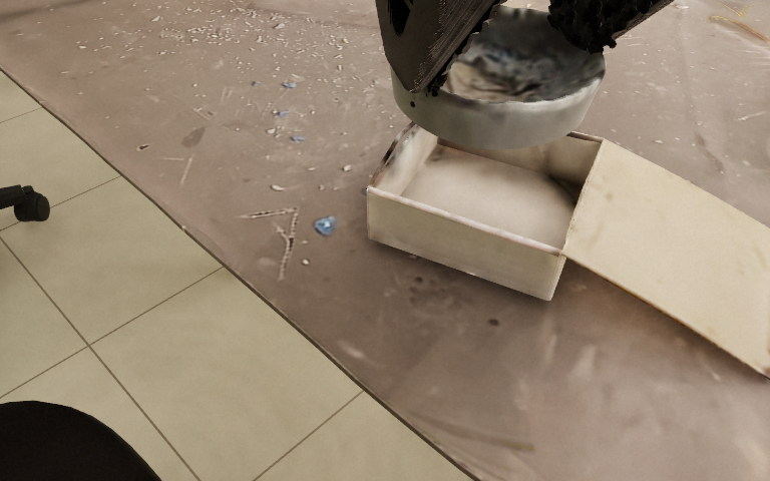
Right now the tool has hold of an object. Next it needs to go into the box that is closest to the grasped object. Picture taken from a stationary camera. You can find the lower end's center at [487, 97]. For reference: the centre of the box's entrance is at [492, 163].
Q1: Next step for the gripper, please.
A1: Shift the object 3.9 mm right. Then push it straight in.
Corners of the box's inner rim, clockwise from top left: [440, 98], [604, 141], [561, 250], [369, 189]
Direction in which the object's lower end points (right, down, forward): [-0.03, 0.71, 0.70]
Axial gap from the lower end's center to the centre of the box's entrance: 20.3 mm
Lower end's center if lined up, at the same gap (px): [503, 100]
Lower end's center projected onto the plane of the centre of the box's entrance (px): [478, 160]
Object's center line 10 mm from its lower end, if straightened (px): [492, 61]
